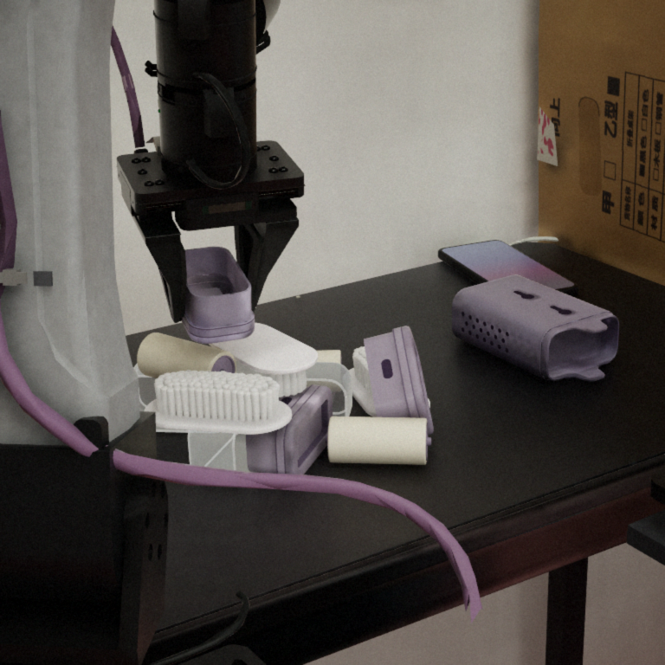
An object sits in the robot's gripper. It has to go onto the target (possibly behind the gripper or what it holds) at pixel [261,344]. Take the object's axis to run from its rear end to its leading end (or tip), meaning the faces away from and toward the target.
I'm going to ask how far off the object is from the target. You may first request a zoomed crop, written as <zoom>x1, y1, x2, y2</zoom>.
<zoom>60, 160, 400, 500</zoom>
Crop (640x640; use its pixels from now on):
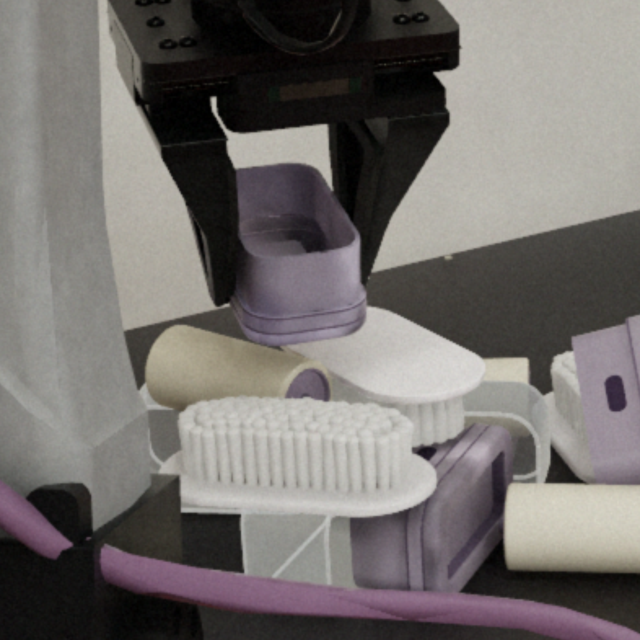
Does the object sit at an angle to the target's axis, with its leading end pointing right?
no
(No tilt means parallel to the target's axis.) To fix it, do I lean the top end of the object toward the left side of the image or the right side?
Left side
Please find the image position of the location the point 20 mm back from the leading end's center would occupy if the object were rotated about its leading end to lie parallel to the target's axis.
[282, 238]
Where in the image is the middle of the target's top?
[378, 347]
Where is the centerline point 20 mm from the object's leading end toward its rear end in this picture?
[284, 241]
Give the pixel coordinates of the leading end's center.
[286, 293]
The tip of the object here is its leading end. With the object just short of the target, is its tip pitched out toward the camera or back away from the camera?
Back away from the camera
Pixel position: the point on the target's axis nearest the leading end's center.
[374, 275]
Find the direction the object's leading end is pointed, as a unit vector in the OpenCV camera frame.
[-0.02, 0.88, 0.48]
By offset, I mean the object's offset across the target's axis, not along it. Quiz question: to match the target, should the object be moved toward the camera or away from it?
Away from it
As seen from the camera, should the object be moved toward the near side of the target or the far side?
far
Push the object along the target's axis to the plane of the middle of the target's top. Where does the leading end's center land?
[291, 367]
